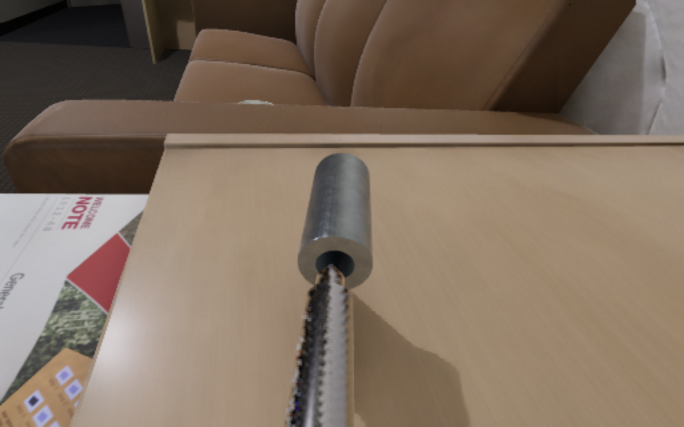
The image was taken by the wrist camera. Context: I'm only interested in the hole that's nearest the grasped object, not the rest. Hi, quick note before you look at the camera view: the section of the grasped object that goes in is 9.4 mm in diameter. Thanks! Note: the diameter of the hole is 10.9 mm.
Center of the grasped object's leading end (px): (331, 266)
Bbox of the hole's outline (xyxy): [315, 250, 354, 279]
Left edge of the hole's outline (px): (315, 263)
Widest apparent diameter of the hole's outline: 39 px
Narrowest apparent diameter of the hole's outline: 29 px
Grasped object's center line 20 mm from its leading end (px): (326, 332)
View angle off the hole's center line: 44 deg
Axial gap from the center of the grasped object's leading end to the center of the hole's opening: 14.7 mm
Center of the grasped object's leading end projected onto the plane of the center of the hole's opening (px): (335, 225)

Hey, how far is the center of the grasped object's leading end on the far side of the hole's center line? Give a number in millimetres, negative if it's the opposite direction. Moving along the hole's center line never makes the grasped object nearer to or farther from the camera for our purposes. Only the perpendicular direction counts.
-13.8

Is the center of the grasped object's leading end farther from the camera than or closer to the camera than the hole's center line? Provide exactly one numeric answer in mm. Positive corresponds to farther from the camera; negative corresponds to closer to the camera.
-13.8

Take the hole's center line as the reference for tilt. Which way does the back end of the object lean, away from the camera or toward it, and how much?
Toward the camera, 9 degrees.

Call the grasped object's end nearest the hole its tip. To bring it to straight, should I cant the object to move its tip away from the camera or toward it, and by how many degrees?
Tip toward the camera, 9°
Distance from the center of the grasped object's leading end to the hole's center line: 13.8 mm
